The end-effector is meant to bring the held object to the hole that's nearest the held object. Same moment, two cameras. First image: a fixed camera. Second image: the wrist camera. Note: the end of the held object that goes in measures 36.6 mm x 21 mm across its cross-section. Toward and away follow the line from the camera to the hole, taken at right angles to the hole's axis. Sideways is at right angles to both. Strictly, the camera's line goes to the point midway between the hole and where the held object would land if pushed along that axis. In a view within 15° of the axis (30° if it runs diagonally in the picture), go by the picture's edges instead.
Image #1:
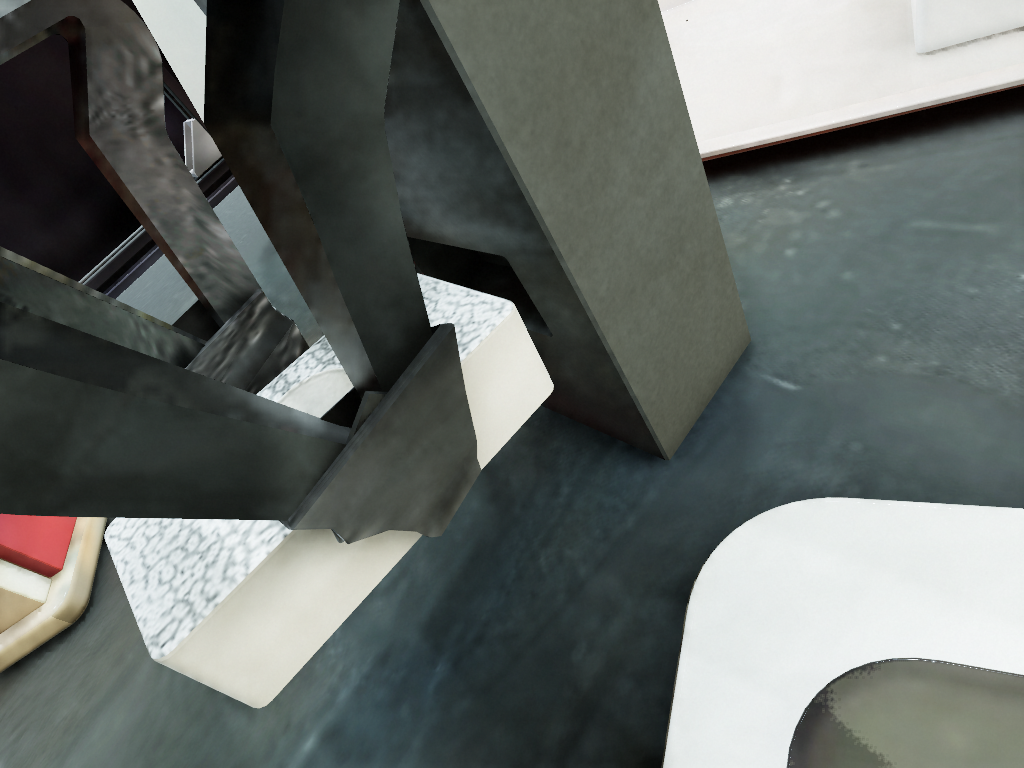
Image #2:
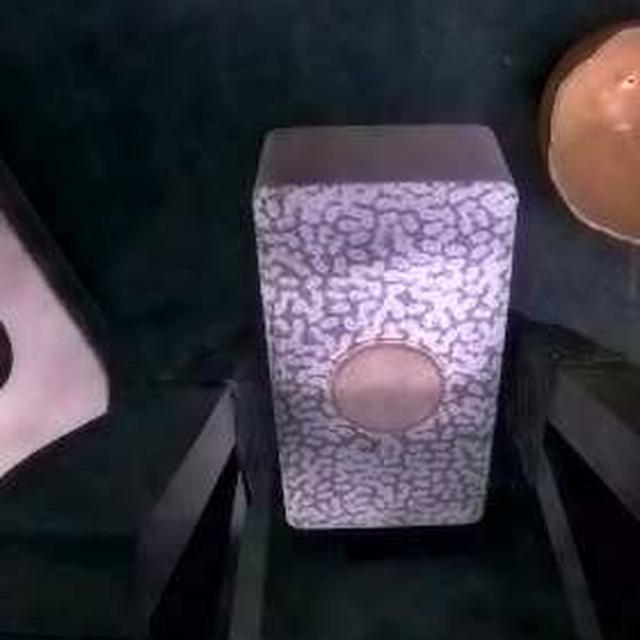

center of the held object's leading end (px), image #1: [476, 323]
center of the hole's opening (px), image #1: [470, 283]
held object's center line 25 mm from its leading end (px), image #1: [384, 413]
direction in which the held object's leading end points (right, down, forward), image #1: [0.65, -0.68, 0.33]
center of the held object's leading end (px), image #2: [383, 487]
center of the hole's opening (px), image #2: [434, 517]
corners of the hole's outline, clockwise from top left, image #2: [339, 484], [516, 476], [536, 550], [341, 560]
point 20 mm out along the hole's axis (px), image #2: [437, 439]
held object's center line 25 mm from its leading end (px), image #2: [384, 390]
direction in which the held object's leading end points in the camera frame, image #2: [0.02, 0.80, 0.60]
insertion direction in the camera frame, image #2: [0.03, 0.86, 0.51]
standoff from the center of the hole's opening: 8 mm
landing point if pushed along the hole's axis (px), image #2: [383, 518]
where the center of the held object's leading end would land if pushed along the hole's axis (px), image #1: [502, 293]
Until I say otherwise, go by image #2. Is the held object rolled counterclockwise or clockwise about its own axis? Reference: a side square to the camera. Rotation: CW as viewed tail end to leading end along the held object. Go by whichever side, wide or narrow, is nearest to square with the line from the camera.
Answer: counterclockwise
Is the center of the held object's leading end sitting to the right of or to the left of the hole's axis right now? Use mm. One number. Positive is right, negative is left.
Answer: -10
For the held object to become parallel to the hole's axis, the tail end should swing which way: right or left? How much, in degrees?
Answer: 1° left
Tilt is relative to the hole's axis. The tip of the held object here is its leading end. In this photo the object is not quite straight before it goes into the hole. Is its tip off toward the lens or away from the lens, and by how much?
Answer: Away from the lens, 6°
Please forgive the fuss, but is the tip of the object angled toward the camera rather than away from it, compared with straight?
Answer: No
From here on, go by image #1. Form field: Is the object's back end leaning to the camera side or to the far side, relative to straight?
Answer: The back end leans 3° to the camera side.
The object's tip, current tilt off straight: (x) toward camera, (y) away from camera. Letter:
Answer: y
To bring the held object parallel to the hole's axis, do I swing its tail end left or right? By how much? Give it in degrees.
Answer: 5° right
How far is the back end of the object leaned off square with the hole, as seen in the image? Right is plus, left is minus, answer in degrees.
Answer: -5°
